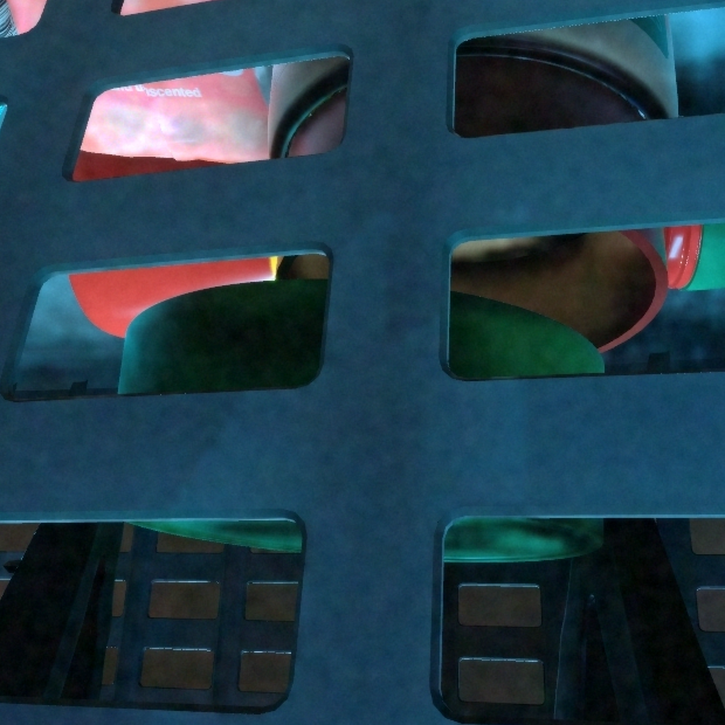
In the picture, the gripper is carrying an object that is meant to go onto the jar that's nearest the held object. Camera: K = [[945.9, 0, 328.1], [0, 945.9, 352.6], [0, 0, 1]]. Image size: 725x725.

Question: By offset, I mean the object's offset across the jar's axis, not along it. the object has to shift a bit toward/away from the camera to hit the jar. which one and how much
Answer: away, 4.9 mm
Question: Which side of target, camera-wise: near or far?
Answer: Near.
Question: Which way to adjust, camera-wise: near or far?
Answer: Far.
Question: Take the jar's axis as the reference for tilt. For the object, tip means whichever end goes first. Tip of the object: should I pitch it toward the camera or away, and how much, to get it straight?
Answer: Away, 7°
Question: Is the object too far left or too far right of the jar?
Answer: left
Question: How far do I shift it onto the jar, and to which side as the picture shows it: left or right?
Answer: 15.1 mm to the right
